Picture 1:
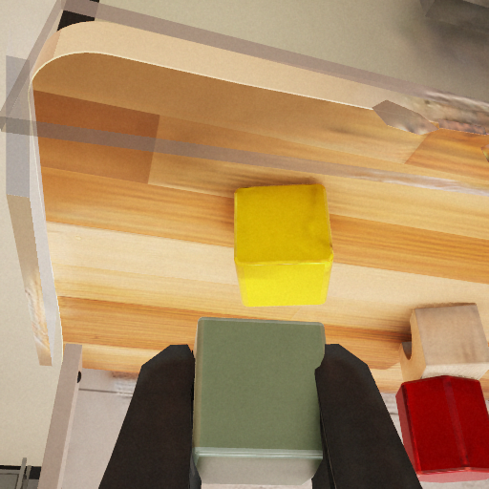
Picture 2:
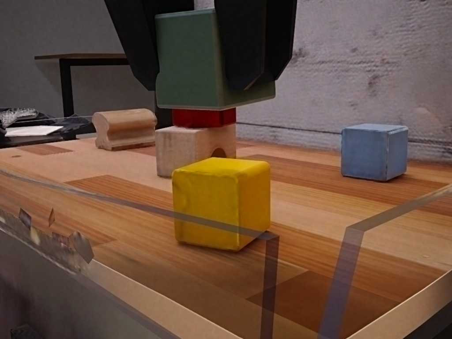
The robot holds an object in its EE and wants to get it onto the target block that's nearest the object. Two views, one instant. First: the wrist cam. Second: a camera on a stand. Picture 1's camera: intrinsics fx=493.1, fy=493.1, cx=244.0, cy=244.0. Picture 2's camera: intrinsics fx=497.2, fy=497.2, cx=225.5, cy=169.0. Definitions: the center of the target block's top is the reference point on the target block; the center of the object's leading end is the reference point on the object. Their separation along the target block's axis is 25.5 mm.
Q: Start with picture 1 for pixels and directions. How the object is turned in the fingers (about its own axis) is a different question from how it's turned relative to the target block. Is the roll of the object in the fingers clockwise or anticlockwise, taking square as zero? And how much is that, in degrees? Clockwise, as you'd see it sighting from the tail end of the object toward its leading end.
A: 8.7° clockwise
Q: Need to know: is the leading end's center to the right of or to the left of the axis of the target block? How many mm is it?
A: 9.4 mm left
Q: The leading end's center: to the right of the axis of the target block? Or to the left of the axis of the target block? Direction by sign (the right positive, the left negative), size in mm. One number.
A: -9.4
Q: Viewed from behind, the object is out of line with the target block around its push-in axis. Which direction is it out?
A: Clockwise
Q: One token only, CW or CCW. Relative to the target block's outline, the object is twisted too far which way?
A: CW
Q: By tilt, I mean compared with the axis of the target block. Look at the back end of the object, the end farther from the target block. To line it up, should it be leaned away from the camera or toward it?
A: Away
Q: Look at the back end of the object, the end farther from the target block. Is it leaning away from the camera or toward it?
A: Toward it
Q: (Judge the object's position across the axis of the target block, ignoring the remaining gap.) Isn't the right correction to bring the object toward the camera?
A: No
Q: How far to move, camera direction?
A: 19.3 mm away from the camera.
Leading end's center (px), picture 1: [252, 343]
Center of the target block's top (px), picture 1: [284, 287]
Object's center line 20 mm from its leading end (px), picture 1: [254, 424]
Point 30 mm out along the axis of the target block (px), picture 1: [289, 382]
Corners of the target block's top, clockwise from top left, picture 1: [235, 265], [333, 261], [326, 305], [242, 308]
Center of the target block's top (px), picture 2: [222, 165]
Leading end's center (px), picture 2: [217, 104]
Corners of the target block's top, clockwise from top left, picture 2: [171, 169], [209, 156], [269, 160], [236, 175]
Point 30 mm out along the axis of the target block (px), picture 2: [220, 87]
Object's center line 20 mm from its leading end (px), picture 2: [213, 43]
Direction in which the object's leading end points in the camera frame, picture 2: [0.06, 0.96, 0.26]
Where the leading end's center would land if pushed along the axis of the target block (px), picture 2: [218, 176]
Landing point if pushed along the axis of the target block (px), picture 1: [251, 256]
